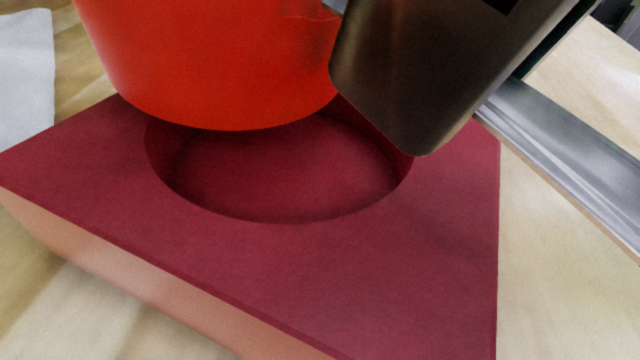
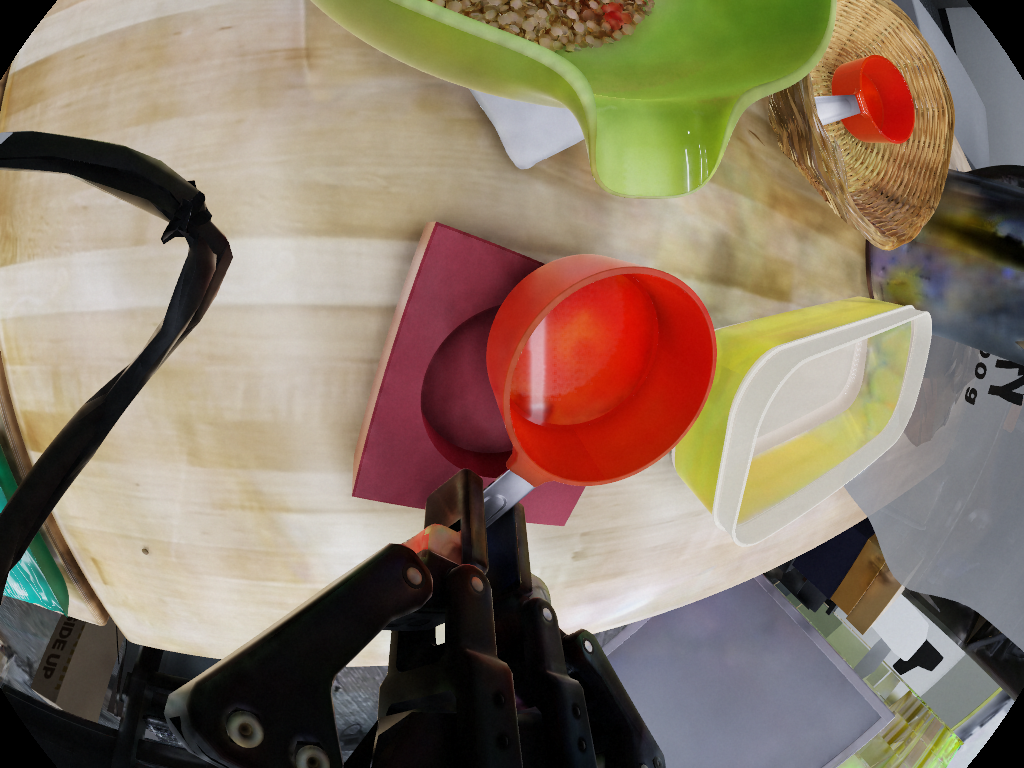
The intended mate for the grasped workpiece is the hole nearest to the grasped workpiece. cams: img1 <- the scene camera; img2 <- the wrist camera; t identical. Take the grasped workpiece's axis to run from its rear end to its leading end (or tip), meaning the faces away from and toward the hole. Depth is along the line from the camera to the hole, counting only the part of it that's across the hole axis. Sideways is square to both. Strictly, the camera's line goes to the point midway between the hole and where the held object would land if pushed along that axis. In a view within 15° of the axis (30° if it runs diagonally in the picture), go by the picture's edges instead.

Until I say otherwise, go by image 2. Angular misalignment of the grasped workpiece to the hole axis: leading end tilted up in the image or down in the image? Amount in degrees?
Up, 4 degrees

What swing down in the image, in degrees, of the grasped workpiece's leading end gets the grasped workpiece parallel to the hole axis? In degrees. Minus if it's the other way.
4

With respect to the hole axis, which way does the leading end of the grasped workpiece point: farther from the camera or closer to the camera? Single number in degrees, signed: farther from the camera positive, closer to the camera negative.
0

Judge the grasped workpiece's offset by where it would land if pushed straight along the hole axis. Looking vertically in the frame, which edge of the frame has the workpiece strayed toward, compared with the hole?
The top edge

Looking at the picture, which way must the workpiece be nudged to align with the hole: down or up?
Down

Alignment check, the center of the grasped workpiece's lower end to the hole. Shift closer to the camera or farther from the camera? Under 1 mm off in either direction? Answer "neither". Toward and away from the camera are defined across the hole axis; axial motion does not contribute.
Closer
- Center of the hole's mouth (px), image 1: (286, 119)
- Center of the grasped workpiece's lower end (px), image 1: (235, 62)
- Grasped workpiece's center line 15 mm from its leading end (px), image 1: (231, 12)
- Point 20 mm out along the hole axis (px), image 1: (287, 48)
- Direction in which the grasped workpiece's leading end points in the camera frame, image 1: [-0.13, 0.66, 0.74]
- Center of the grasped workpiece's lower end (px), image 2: (579, 348)
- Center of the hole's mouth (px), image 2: (517, 397)
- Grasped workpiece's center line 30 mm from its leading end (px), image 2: (617, 383)
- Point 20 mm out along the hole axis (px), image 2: (536, 421)
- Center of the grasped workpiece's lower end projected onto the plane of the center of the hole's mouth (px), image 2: (573, 344)
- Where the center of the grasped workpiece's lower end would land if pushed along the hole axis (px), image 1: (236, 76)

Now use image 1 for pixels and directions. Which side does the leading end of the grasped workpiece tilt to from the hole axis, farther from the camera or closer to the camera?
Farther
